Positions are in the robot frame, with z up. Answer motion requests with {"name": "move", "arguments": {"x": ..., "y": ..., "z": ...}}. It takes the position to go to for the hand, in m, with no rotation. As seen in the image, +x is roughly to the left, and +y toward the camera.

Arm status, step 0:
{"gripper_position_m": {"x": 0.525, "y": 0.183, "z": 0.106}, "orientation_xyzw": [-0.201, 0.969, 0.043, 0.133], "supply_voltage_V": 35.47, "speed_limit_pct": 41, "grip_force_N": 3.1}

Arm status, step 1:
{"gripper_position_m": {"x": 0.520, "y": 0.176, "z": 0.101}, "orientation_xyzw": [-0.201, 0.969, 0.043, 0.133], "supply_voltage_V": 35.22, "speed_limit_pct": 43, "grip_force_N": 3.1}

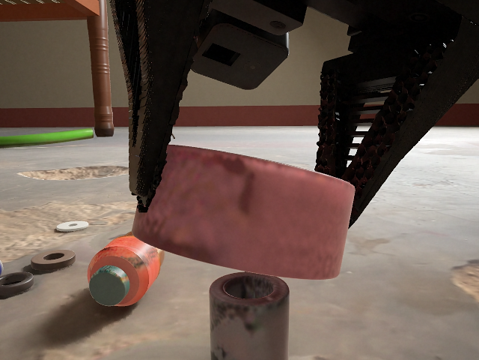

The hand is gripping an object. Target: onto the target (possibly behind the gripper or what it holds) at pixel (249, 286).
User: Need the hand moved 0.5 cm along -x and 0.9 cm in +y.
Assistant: {"name": "move", "arguments": {"x": 0.515, "y": 0.185, "z": 0.101}}
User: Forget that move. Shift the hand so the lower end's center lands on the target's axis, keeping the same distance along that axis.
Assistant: {"name": "move", "arguments": {"x": 0.515, "y": 0.176, "z": 0.101}}
